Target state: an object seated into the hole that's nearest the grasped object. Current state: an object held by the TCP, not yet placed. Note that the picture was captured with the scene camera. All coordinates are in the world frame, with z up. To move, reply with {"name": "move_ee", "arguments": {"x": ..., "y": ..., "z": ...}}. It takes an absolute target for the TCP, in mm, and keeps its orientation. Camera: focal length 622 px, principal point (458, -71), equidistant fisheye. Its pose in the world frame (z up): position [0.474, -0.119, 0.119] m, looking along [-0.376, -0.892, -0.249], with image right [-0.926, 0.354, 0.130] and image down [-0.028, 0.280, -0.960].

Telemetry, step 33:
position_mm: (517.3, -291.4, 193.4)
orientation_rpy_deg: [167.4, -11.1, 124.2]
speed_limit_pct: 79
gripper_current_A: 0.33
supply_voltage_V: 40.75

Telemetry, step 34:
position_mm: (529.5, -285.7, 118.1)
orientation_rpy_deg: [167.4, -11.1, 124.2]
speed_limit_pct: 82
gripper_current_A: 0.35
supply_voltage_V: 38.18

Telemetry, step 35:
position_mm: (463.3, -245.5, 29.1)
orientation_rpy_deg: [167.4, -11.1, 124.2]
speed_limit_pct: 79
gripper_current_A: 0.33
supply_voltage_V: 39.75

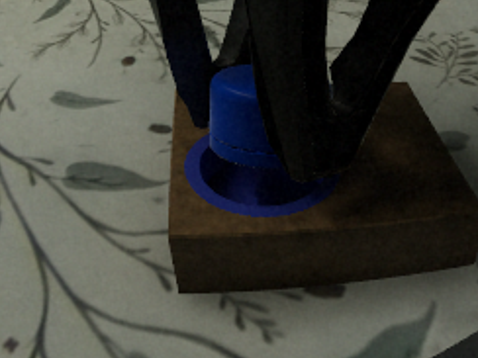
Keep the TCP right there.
{"name": "move_ee", "arguments": {"x": 463.3, "y": -245.5, "z": 29.1}}
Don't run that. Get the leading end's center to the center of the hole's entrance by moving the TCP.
{"name": "move_ee", "arguments": {"x": 465.5, "y": -246.0, "z": 22.7}}
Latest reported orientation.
[167.4, -11.1, 124.2]
